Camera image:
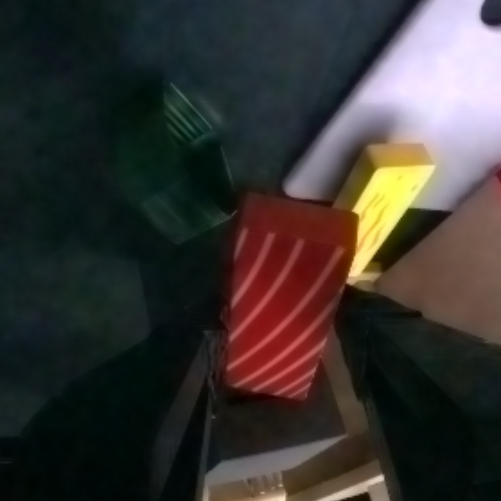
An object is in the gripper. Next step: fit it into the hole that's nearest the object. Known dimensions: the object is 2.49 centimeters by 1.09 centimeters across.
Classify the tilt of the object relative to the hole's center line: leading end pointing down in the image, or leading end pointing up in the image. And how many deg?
3° down

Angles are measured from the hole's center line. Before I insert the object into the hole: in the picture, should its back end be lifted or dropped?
Dropped

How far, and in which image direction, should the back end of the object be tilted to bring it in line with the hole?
14° to the right

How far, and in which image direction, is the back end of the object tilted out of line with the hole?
14° to the left

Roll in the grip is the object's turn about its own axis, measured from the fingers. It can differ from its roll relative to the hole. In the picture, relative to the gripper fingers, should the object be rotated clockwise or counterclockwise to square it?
It should be rotated counterclockwise.

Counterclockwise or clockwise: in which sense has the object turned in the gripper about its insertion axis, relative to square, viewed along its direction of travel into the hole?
Clockwise

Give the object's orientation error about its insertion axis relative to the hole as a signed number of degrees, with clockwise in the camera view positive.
27°

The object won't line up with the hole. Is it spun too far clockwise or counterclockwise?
It's spun 27° too far clockwise.

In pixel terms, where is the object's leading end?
(267, 378)

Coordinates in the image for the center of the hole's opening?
(261, 383)

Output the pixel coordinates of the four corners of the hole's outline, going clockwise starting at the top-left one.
(219, 371), (292, 361), (303, 393), (228, 406)

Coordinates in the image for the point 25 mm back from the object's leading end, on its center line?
(275, 340)

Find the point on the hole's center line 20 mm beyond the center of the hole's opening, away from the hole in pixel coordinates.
(284, 358)

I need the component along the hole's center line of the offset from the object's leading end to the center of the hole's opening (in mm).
3.8
